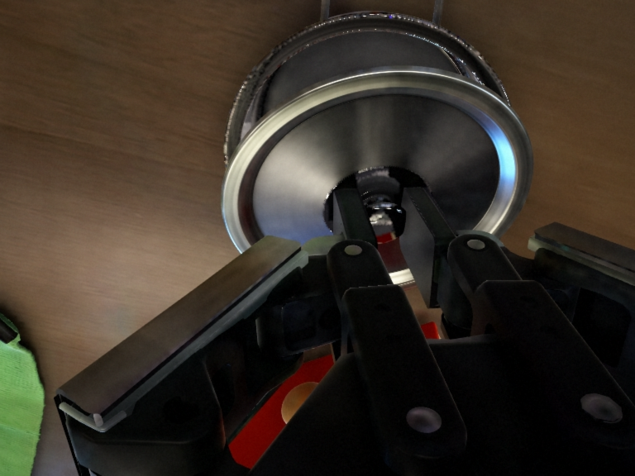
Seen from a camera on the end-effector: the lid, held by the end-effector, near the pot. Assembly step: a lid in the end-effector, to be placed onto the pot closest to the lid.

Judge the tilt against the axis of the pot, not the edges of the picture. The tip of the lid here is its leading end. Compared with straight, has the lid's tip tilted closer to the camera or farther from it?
Closer to the camera.
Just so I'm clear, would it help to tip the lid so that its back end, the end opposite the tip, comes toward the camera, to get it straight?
Yes
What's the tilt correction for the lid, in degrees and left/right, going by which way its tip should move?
5° right
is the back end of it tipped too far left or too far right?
right
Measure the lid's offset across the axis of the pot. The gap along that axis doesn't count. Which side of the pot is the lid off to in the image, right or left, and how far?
Right, 1.7 mm
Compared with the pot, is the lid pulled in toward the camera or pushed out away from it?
Pushed out
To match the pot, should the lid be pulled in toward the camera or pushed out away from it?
Pulled in
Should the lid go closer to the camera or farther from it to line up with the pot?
Closer
